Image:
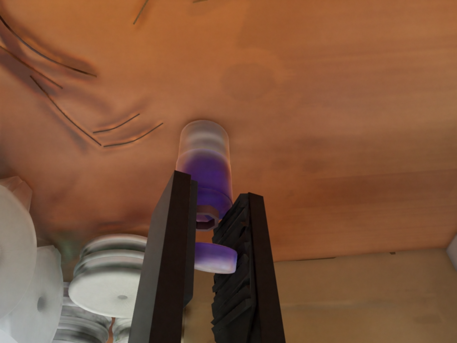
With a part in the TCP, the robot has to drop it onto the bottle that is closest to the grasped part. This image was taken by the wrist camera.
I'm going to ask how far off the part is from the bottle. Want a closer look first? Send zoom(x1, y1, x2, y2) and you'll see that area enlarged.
zoom(120, 130, 280, 290)
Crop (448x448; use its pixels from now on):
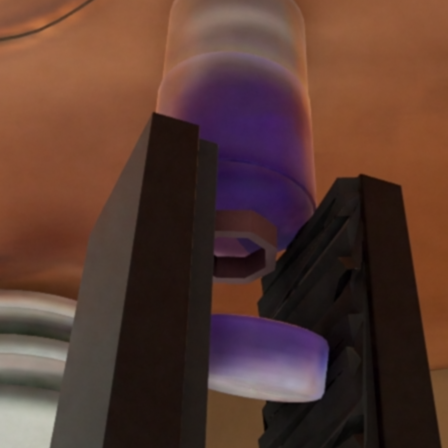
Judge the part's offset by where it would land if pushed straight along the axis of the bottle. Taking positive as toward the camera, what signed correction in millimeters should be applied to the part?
-10 mm
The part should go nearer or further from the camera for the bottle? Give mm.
Further, 10 mm.
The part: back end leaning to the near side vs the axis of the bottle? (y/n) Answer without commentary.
No
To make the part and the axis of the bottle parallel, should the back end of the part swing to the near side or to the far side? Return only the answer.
Near side
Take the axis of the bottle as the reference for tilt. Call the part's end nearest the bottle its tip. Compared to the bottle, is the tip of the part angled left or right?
Right.
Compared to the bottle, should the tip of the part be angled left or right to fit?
Left.
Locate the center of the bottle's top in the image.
(231, 258)
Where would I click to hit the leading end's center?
(260, 330)
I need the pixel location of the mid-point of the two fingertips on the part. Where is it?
(242, 216)
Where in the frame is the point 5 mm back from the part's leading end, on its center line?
(254, 371)
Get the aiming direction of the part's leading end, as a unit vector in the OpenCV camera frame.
[0.13, -0.90, 0.41]
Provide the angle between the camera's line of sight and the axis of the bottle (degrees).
54.5 deg
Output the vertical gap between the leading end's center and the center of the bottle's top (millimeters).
18 mm
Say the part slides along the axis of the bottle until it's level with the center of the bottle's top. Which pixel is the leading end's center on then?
(260, 215)
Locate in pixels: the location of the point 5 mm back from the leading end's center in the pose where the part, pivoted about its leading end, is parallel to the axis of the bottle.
(260, 366)
